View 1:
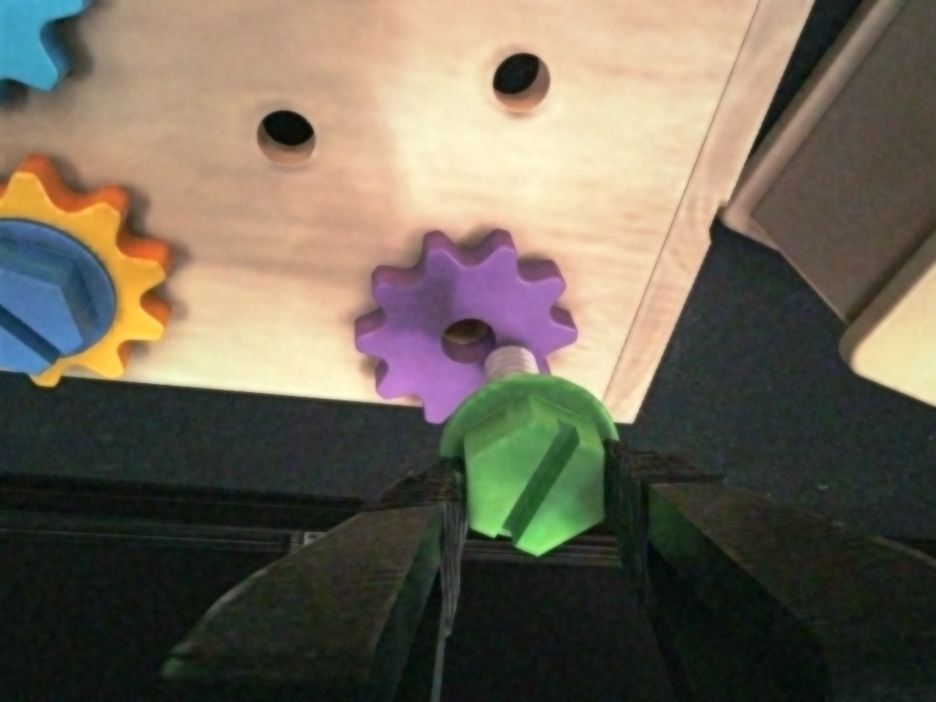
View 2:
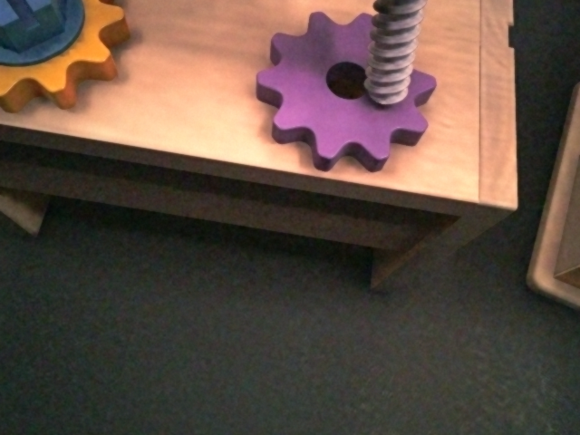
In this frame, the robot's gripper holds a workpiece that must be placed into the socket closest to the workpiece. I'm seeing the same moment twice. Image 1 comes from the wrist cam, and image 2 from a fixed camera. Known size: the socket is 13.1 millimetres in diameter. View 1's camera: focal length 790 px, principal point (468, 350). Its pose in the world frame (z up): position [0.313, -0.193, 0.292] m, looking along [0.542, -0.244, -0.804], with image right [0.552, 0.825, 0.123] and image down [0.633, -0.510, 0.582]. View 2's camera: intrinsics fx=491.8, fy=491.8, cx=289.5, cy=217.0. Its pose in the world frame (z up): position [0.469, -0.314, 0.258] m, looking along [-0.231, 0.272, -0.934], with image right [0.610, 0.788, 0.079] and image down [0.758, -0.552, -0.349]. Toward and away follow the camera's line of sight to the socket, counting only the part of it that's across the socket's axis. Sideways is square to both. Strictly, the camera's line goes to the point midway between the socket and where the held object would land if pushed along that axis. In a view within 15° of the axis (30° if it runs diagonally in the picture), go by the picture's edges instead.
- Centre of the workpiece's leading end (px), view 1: (512, 364)
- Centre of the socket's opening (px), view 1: (468, 341)
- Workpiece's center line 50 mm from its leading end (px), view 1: (534, 465)
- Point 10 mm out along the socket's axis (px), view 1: (473, 366)
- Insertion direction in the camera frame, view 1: [-0.12, -0.58, 0.80]
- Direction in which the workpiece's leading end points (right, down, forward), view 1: [-0.03, -0.36, 0.93]
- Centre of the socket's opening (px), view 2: (348, 80)
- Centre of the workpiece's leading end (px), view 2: (387, 92)
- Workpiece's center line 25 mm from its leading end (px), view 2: (401, 13)
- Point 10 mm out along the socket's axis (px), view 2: (355, 58)
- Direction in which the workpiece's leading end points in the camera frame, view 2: [0.03, 0.57, 0.82]
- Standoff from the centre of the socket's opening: 2.4 mm
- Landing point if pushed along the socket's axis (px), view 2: (385, 97)
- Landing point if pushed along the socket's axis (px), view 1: (510, 358)
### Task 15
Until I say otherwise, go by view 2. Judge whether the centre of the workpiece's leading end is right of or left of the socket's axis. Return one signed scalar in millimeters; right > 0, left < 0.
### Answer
12.1
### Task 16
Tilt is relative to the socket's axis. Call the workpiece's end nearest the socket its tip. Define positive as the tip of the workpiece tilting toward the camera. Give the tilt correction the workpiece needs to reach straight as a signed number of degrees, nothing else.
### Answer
-12
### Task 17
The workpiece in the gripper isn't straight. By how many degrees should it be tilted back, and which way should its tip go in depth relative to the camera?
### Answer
12°, tip away from the camera
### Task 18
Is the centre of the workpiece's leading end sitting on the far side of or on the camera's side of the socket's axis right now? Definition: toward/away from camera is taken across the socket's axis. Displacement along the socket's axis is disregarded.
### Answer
Camera's side
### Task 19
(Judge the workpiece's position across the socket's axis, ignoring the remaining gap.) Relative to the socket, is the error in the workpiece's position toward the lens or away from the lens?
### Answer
Toward the lens
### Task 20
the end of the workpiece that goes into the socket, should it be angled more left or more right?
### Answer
left
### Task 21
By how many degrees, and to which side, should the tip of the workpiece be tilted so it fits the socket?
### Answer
11° to the left
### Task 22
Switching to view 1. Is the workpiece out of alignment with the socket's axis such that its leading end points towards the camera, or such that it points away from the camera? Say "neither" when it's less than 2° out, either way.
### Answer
Away
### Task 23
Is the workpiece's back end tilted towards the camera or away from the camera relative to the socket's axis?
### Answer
Towards
